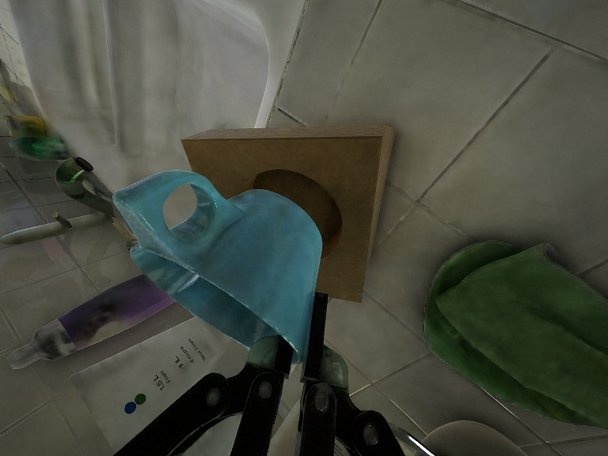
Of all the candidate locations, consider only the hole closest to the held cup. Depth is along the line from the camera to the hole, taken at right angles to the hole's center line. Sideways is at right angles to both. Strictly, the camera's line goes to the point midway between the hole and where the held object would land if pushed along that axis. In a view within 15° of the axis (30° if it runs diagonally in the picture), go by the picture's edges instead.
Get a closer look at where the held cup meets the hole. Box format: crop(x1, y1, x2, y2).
crop(170, 120, 400, 350)
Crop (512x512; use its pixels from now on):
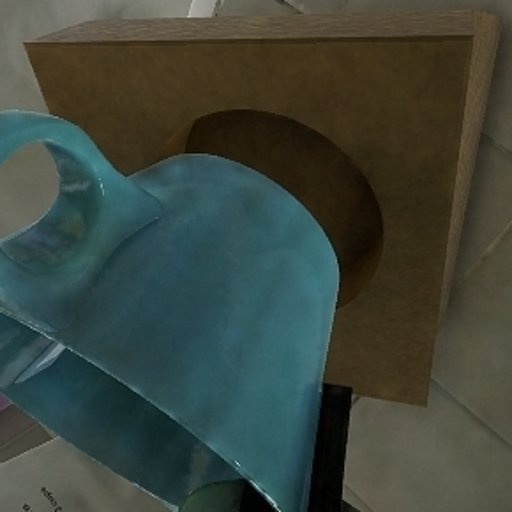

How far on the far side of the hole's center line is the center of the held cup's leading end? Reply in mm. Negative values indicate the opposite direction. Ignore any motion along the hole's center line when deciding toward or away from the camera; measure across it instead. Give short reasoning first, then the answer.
Leading end at [240, 243], hole at [261, 228]
Gap along the axis ≈ 12.2 mm
Pushed straight in, it lands at [253, 222]
Its miss has a component of 1.4 px nearer to the camera
Scale that way ≈ 2.35 px/mm
Offset = 1.4 / 2.35 = 0.6 mm
Answer: -0.6

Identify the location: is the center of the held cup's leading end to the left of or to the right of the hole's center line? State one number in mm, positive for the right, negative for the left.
-3.3

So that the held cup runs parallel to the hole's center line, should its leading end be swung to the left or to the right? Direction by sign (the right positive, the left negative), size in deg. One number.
-4

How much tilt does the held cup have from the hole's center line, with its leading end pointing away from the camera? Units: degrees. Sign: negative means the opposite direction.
-14

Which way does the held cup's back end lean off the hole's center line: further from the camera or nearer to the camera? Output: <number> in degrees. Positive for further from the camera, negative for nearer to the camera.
14

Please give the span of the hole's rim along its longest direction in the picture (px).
247

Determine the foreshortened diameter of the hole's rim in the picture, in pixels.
193

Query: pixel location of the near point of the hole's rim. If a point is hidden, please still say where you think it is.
[320, 133]

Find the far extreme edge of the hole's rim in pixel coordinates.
[218, 298]

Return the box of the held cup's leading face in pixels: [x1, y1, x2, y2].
[149, 151, 340, 315]

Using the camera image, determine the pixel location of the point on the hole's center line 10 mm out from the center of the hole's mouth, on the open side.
[251, 246]

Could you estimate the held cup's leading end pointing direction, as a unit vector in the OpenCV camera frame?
[0.42, -0.66, 0.62]

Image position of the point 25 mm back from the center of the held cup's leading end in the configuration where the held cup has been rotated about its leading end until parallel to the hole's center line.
[207, 296]
